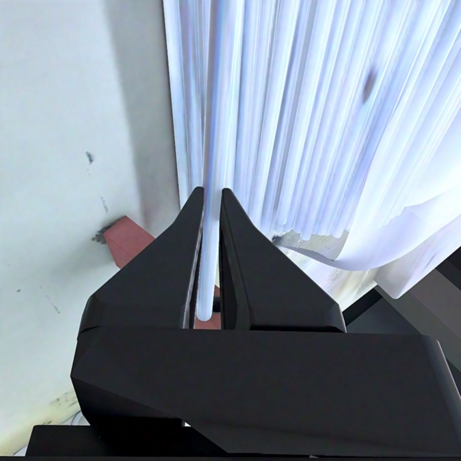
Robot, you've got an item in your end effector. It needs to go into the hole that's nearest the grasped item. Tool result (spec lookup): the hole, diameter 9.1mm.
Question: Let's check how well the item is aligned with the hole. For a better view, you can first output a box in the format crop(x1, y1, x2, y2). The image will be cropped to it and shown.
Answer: crop(150, 260, 250, 360)
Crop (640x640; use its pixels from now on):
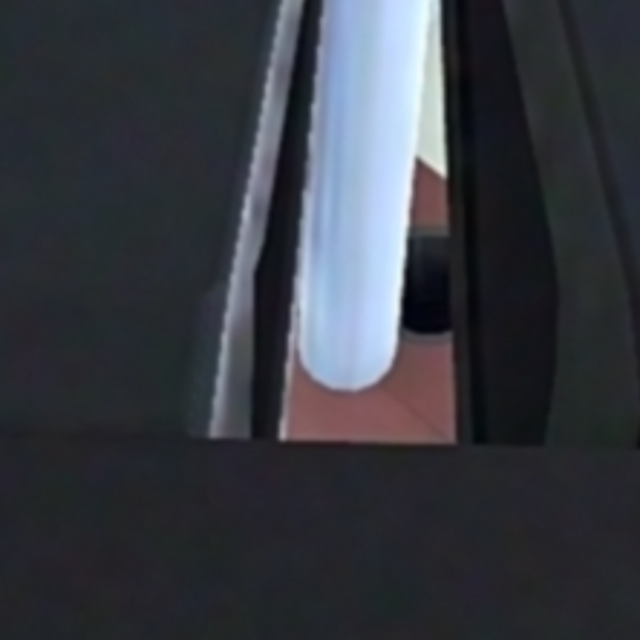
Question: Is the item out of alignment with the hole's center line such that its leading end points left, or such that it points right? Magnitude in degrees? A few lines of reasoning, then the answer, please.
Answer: Leading end at (346, 349)
30 mm back along its center line: (361, 145)
If it were straight, that would be at (329, 177)
The difference has a component of 33.7 px right
At about 14.02 px/mm, that's 33.7 / 14.02 = 2.4 mm
Its rear end leans asin(2.4 / 30) = 5° that way, so its leading end points left
So: 5 degrees left
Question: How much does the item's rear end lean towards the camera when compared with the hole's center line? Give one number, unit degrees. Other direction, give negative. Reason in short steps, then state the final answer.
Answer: Leading end at (346, 349)
30 mm back along its center line: (361, 145)
If it were straight, that would be at (329, 177)
The difference has a component of 31.5 px away from the camera
At about 12.5 px/mm, that's 31.5 / 12.5 = 2.5 mm
Its rear end leans asin(2.5 / 30) = 5° that way, so its leading end points towards the camera
So: -5
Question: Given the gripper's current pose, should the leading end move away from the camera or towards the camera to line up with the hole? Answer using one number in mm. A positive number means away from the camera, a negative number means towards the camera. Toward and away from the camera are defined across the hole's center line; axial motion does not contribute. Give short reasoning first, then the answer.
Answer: Leading end at (346, 349), hole at (430, 284)
Gap along the axis ≈ 3.4 mm
Pushed straight in, it lands at (348, 366)
Its miss has a component of 75.3 px towards the camera
Scale that way ≈ 11.34 px/mm
Offset = 75.3 / 11.34 = 6.6 mm
So: 6.6
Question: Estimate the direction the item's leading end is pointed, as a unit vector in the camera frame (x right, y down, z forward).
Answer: [-0.08, 0.64, 0.77]
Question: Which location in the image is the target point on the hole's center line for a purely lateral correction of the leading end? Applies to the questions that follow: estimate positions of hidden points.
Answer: (429, 266)
